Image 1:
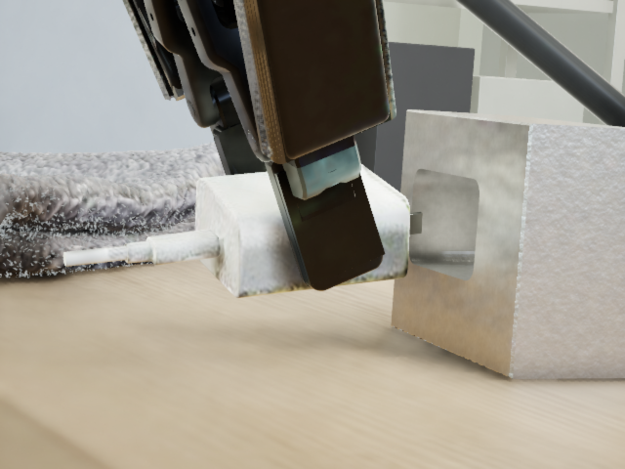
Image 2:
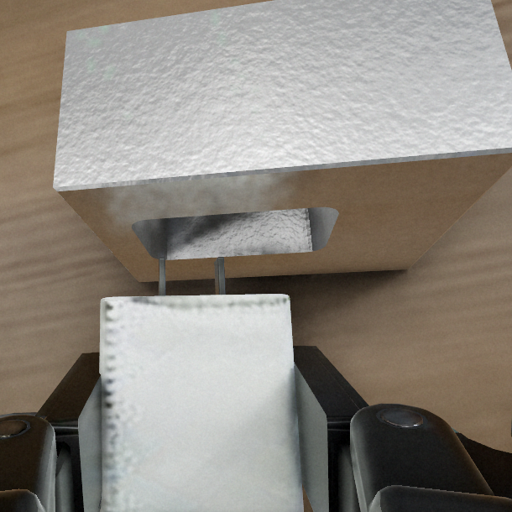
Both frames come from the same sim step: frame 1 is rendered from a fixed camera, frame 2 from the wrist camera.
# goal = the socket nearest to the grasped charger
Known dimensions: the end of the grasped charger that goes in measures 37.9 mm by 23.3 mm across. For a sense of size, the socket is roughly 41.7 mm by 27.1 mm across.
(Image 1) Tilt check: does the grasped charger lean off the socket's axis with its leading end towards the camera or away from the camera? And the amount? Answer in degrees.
1° towards
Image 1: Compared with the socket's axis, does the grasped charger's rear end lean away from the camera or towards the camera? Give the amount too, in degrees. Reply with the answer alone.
1° away
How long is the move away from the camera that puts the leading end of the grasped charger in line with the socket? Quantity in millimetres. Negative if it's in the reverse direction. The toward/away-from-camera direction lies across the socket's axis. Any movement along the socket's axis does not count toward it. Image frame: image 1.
-9.5
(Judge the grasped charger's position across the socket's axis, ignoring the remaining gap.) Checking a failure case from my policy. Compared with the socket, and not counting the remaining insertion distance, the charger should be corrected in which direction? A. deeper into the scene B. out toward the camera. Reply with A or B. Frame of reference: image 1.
B
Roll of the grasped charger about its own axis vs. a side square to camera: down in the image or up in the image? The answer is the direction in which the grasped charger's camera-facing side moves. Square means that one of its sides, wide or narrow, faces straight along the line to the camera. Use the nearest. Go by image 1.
down
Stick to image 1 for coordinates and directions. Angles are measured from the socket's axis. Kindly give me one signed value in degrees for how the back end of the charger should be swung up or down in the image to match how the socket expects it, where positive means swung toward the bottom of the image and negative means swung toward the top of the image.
-8°
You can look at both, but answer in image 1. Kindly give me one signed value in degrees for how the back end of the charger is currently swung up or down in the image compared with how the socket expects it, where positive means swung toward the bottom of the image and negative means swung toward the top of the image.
+8°
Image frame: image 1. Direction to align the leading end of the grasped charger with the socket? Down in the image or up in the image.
down
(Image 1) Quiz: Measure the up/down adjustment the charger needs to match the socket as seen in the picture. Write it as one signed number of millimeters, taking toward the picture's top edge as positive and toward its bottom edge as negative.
-1.8 mm
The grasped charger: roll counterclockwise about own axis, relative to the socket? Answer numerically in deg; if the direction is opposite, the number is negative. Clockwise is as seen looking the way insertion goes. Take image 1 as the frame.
-12
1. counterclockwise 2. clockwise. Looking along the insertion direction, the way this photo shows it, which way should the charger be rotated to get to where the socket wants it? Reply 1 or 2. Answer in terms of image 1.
1
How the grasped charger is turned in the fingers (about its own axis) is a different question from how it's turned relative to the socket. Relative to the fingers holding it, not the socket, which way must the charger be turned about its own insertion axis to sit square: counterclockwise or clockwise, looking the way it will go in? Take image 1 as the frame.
Counterclockwise
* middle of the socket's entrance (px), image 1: [442, 223]
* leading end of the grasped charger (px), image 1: [412, 215]
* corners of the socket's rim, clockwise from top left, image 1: [414, 167], [480, 180], [472, 283], [407, 262]
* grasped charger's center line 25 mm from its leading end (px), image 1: [327, 224]
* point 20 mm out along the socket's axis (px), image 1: [374, 220]
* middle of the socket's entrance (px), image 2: [233, 237]
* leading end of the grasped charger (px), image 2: [190, 259]
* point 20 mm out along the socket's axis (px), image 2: [238, 327]
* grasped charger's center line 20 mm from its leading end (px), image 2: [193, 352]
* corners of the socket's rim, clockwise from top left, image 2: [126, 221], [342, 205], [324, 251], [153, 260]
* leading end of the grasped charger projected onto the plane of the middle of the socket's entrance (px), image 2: [190, 238]
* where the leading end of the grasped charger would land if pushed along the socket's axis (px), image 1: [428, 215]
